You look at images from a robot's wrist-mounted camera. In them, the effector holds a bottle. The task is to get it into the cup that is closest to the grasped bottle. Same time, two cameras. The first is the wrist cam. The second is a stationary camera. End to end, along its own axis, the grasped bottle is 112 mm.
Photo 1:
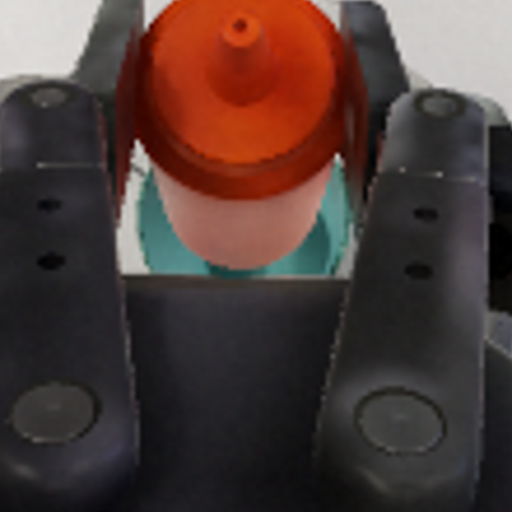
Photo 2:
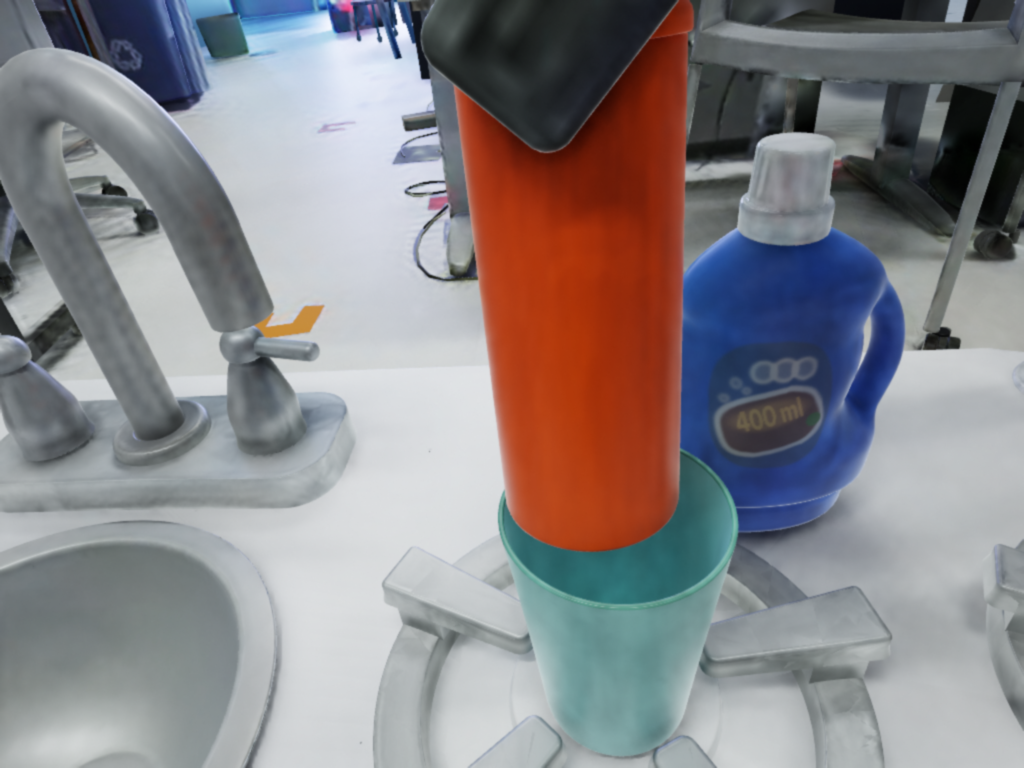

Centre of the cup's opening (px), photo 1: (242, 213)
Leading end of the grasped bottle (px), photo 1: (242, 189)
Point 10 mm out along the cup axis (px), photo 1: (238, 206)
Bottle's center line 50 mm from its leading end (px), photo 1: (242, 137)
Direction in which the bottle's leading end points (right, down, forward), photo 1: [-0.01, 0.37, 0.93]
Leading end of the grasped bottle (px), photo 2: (591, 494)
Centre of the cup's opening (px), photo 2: (614, 508)
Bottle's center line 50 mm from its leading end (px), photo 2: (578, 260)
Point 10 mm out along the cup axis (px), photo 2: (614, 472)
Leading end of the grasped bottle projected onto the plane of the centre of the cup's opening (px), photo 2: (591, 506)
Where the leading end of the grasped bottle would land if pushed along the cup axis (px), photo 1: (243, 191)
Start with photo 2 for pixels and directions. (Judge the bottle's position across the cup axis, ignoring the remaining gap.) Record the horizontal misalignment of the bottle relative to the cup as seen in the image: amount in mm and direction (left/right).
4.8 mm left
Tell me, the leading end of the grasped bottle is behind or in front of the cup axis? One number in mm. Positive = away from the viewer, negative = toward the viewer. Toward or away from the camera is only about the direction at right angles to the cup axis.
+0.5
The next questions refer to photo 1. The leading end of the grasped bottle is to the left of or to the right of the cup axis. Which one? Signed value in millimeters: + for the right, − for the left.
+0.2
